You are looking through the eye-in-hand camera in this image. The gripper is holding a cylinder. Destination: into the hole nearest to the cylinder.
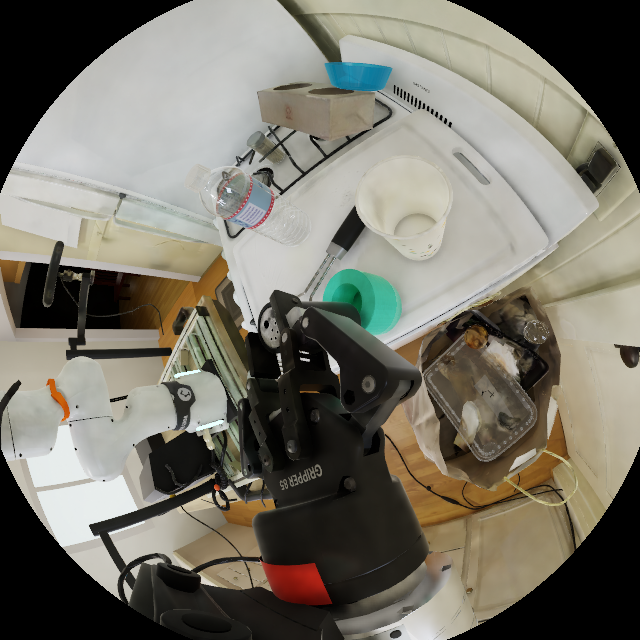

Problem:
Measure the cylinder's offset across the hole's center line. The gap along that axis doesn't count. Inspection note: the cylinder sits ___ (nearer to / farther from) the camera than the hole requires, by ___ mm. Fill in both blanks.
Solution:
Nearer to, 4 mm

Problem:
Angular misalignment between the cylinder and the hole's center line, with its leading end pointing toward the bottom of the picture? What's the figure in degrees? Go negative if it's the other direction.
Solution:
-2

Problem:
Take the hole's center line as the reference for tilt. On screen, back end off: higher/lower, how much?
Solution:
Lower, 2°

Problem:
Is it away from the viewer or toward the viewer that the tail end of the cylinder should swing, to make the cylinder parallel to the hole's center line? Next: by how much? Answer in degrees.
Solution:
8 degrees away

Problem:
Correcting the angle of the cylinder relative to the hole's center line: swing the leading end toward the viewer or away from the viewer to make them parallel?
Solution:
Toward

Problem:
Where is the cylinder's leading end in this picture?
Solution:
(344, 322)

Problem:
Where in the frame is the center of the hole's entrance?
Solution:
(345, 303)

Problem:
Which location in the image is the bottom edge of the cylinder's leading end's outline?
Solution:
(343, 342)

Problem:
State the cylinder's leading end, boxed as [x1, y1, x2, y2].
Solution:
[328, 302, 361, 342]

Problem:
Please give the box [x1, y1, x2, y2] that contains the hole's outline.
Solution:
[331, 283, 361, 323]

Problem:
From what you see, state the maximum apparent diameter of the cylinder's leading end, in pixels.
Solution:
40

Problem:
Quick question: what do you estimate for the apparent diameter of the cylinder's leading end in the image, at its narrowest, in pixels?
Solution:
33

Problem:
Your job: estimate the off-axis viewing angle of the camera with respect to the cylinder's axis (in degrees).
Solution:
34

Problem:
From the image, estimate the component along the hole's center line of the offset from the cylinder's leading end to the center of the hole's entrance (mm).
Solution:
6

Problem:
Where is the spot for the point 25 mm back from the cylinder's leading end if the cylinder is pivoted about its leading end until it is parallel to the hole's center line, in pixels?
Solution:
(326, 322)

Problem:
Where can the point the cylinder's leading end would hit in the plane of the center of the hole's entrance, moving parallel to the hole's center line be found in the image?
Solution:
(348, 322)
